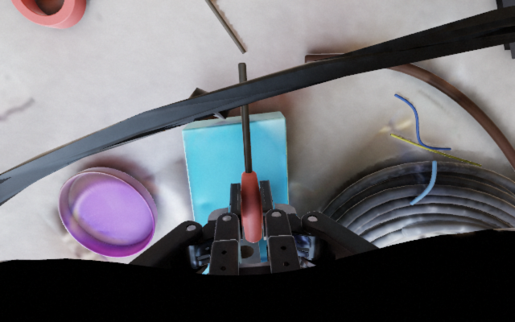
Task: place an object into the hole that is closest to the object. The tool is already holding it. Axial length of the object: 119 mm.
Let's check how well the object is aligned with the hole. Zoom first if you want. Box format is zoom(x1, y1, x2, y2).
zoom(180, 170, 300, 290)
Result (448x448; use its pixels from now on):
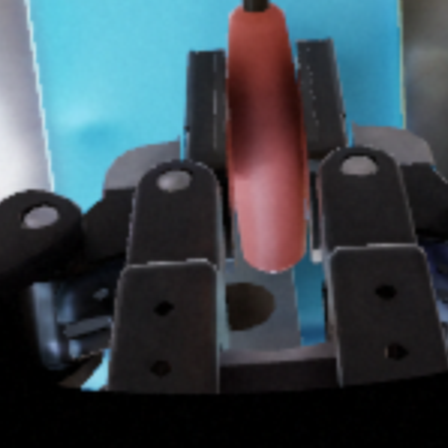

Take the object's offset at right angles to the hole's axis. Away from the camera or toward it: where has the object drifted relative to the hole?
Toward it

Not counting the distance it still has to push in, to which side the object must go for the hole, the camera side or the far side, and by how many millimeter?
To the far side, 3.2 mm.

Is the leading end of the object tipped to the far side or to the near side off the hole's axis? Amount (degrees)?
Near side, 1°

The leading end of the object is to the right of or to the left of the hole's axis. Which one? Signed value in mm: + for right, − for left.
7.9

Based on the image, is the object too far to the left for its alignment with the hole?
No

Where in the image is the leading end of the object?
[274, 259]

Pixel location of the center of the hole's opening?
[237, 306]

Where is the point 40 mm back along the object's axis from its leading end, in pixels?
[261, 66]

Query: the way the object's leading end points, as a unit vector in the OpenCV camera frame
[0.06, 0.95, 0.31]

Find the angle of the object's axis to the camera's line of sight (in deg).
56°

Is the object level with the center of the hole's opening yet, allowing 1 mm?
No

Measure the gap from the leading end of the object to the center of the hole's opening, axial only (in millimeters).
11.9 mm

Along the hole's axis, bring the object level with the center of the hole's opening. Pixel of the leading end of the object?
[278, 312]
